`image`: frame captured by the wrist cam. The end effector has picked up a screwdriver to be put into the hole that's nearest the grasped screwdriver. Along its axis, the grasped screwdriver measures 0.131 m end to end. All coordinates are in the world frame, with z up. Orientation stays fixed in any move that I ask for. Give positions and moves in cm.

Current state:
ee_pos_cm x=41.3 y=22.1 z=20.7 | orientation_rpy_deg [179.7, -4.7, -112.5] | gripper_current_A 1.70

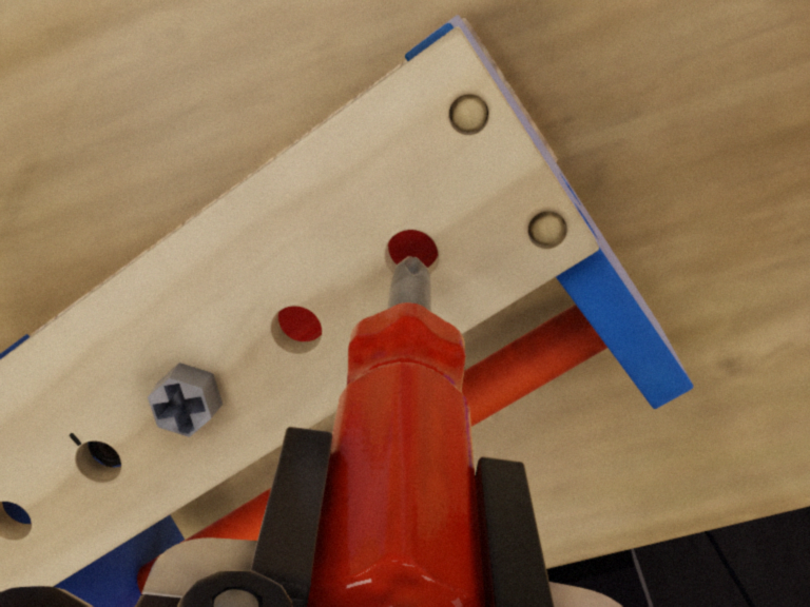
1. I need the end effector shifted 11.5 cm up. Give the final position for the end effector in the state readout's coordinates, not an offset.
x=41.3 y=22.1 z=32.2
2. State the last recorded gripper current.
1.70 A
